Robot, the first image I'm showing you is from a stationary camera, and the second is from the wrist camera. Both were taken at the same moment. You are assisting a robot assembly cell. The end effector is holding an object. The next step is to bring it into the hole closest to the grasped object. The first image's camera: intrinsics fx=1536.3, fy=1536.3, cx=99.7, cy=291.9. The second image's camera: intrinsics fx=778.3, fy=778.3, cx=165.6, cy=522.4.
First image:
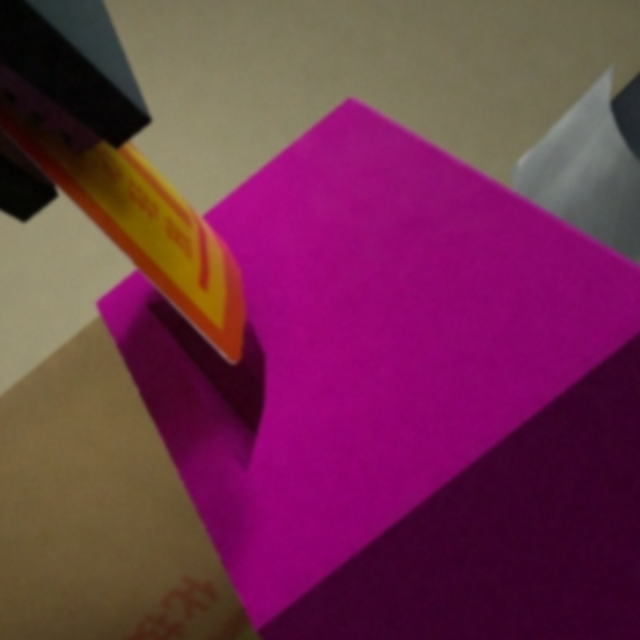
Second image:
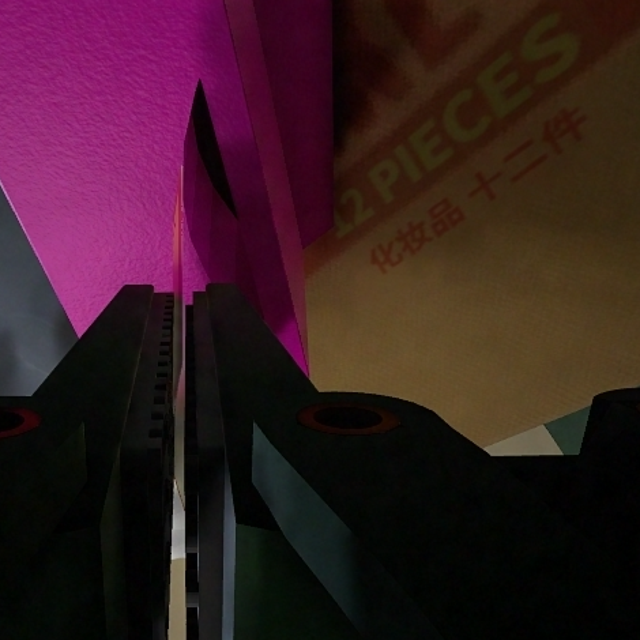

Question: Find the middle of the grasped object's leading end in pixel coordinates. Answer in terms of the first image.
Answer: x=203, y=265
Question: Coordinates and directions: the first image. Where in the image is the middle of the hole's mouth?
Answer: x=220, y=350
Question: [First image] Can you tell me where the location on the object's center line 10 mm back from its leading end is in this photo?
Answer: x=147, y=208
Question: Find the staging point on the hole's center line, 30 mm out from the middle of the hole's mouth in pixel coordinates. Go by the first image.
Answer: x=56, y=153
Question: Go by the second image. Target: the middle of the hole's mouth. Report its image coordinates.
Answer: x=215, y=233
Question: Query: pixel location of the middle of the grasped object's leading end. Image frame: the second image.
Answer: x=202, y=297
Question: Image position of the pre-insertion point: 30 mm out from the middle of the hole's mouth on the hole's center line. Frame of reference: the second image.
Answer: x=209, y=344
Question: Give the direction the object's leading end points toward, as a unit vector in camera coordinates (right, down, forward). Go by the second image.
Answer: [0.01, -0.77, 0.63]
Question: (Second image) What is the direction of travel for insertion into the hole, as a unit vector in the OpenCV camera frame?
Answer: [0.07, -0.81, 0.58]
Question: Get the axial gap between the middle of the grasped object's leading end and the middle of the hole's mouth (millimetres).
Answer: 6.1
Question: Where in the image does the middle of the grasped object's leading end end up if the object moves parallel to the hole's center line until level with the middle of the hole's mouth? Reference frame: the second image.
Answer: x=204, y=276
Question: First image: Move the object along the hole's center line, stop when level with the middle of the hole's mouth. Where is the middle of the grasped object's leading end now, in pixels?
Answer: x=233, y=302
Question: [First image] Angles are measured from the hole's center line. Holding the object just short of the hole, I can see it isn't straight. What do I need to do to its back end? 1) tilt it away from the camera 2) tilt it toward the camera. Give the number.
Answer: 1
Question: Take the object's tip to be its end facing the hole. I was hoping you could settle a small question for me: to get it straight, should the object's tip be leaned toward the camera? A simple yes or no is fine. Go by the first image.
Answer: Yes
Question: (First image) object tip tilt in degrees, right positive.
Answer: 4
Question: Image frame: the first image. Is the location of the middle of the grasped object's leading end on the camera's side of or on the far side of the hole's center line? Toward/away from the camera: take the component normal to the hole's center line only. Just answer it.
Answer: far side
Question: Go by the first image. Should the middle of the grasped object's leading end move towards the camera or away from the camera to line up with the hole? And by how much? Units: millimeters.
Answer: 8.5 mm towards
